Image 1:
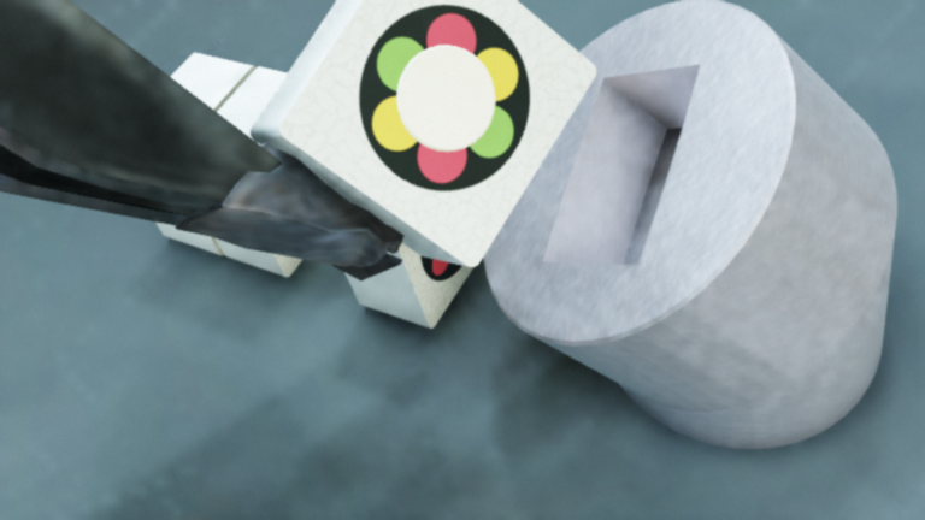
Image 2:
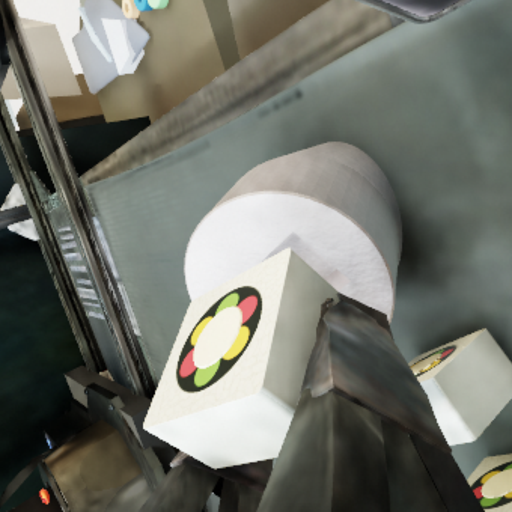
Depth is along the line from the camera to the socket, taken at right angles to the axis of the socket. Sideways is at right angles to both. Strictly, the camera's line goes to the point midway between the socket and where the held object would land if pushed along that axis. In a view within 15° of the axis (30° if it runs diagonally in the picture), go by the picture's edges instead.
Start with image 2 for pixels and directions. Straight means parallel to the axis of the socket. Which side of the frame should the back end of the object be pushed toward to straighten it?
Left
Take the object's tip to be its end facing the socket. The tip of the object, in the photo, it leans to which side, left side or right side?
left
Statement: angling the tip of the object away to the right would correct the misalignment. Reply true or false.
true
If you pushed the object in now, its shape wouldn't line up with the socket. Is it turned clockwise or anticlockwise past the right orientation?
It's turned clockwise past it.
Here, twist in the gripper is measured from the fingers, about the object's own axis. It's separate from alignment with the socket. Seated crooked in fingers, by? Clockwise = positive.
+11°
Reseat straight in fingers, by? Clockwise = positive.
-11°
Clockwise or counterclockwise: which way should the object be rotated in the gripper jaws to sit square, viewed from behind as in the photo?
Counterclockwise
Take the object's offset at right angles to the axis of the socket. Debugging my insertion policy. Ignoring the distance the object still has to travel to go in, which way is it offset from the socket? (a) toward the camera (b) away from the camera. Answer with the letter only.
a
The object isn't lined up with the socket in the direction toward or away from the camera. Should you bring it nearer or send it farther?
Farther
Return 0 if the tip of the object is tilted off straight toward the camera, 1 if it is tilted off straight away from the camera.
0
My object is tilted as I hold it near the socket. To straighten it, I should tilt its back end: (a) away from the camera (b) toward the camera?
b
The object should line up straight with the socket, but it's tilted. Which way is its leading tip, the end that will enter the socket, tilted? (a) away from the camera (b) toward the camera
b
